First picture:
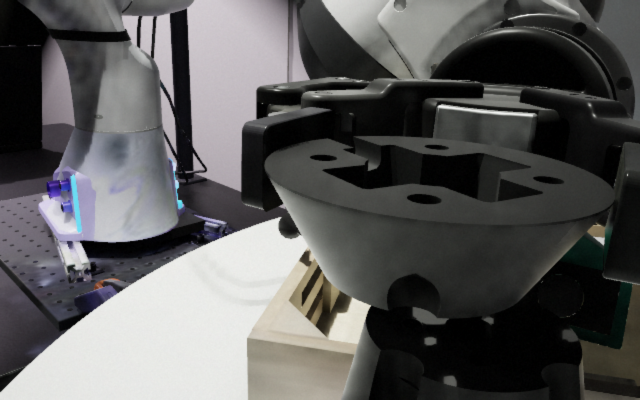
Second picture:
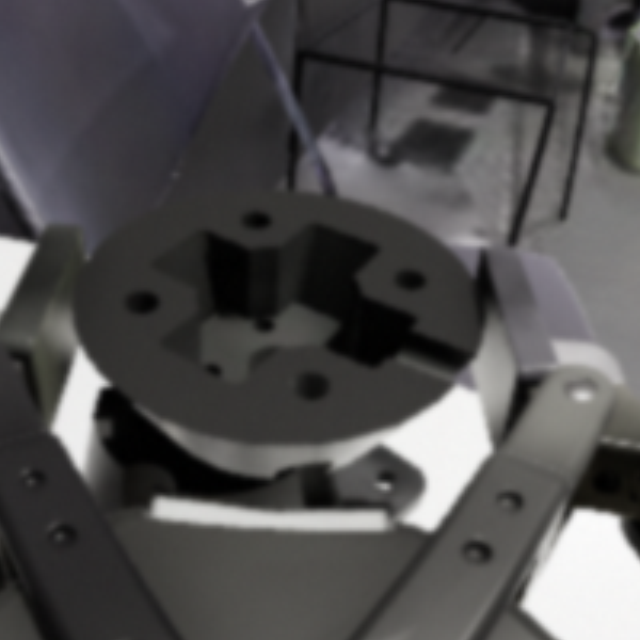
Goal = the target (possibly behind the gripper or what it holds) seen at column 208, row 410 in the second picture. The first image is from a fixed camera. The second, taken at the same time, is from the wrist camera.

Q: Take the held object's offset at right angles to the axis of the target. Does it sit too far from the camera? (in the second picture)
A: No.

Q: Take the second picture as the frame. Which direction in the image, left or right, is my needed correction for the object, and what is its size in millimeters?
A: Left, 13 mm
